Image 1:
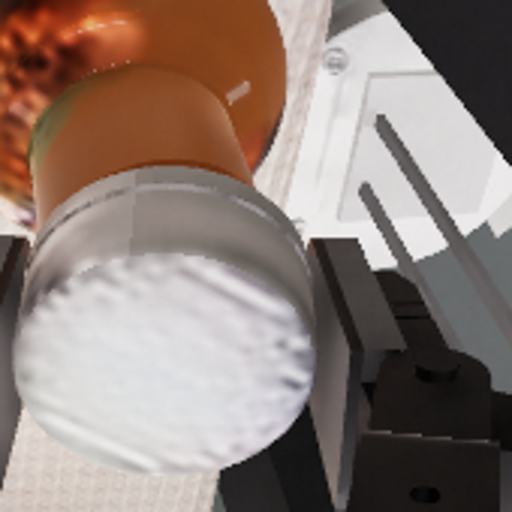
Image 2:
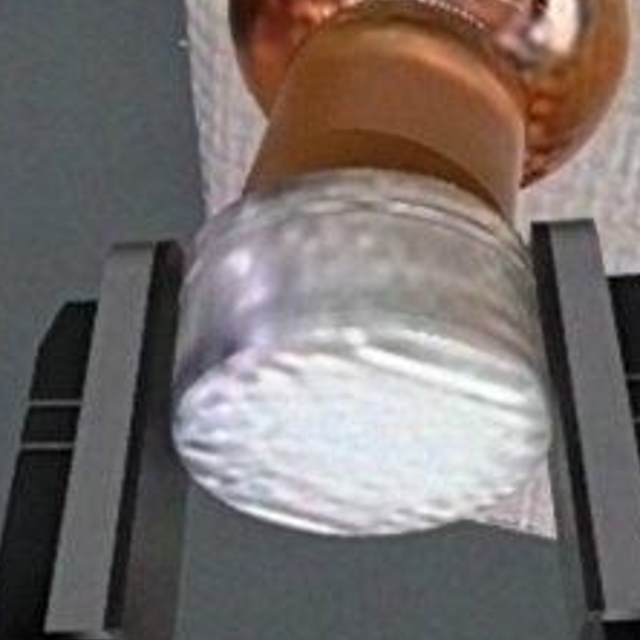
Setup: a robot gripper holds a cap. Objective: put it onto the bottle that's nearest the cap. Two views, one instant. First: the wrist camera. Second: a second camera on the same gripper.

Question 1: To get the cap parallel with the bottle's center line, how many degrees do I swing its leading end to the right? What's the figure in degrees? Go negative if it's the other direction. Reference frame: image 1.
-10
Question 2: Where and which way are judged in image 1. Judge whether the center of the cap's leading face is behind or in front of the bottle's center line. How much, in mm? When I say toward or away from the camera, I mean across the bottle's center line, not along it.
0.0 mm
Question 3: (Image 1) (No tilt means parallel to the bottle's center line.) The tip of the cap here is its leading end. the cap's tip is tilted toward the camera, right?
no
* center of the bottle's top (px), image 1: (157, 253)
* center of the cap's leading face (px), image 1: (168, 288)
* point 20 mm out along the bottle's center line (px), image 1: (187, 348)
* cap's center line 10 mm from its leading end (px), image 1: (168, 332)
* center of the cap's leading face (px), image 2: (359, 285)
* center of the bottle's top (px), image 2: (373, 235)
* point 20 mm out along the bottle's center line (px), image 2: (334, 376)
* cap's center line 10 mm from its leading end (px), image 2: (358, 365)
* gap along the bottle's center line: 7.7 mm
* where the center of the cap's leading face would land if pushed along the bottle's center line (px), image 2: (373, 235)
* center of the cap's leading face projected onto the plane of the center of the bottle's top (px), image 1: (157, 253)
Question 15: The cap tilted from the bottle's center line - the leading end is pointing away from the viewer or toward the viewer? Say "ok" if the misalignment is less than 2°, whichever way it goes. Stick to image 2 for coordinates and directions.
toward
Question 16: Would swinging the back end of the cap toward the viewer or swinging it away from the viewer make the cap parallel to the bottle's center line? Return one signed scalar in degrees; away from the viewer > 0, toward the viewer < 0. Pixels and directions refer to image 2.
-2
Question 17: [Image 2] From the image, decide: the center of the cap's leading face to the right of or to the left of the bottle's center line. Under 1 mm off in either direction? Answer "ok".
ok
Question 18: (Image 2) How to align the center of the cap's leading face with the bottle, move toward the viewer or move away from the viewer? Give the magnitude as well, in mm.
0.0 mm
